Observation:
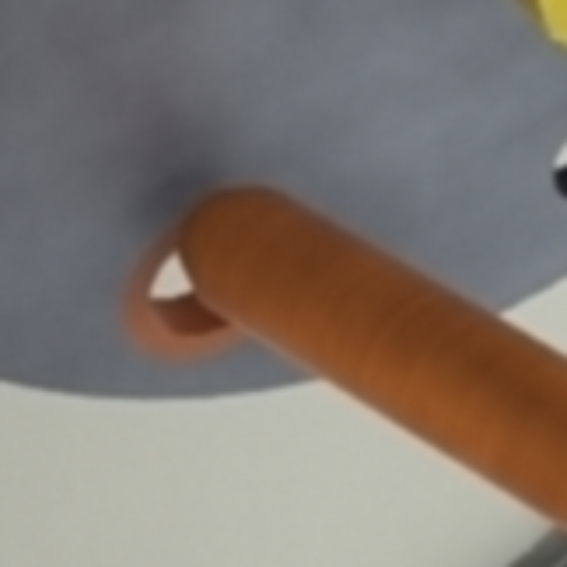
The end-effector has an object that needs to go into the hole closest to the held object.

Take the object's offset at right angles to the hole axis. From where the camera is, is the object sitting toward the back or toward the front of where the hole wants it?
front
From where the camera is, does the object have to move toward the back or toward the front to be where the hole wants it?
back
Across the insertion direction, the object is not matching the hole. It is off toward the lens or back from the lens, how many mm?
Toward the lens, 9.9 mm.
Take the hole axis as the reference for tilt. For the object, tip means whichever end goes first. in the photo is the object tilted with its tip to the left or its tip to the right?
left
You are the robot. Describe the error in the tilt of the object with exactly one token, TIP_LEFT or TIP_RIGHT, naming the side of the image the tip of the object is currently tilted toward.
TIP_LEFT
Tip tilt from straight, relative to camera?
2° away from the camera.
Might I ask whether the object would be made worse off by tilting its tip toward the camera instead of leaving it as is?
No
